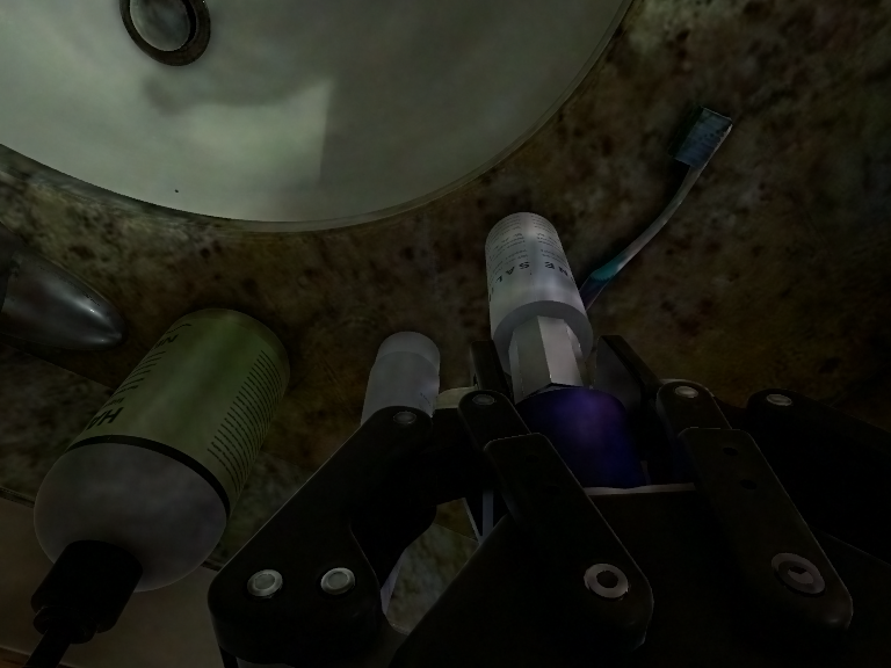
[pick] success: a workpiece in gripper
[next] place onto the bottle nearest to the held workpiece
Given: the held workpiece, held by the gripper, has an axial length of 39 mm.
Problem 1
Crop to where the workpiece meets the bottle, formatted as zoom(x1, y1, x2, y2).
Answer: zoom(500, 310, 710, 520)
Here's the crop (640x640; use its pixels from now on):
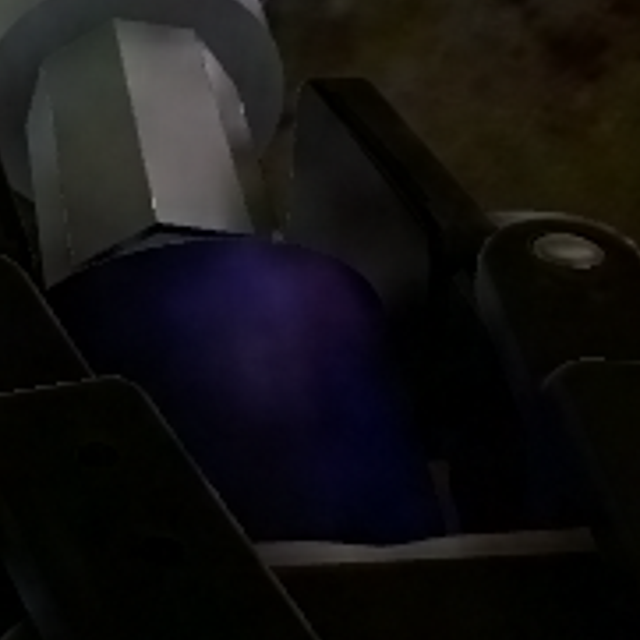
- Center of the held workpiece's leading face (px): (186, 348)
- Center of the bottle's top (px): (175, 318)
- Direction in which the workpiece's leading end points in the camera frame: [-0.03, -0.74, 0.67]
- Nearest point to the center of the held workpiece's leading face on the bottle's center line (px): (186, 366)
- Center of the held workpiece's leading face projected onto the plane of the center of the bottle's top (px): (176, 300)
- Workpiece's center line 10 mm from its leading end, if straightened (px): (204, 427)

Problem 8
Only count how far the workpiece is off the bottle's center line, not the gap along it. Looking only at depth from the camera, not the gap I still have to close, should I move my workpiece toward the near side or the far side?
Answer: Toward the far side.

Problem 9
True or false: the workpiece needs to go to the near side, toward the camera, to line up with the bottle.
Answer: False

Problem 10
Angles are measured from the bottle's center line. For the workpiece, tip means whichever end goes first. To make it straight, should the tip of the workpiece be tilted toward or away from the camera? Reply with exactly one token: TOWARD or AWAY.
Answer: AWAY
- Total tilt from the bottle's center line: 15 deg
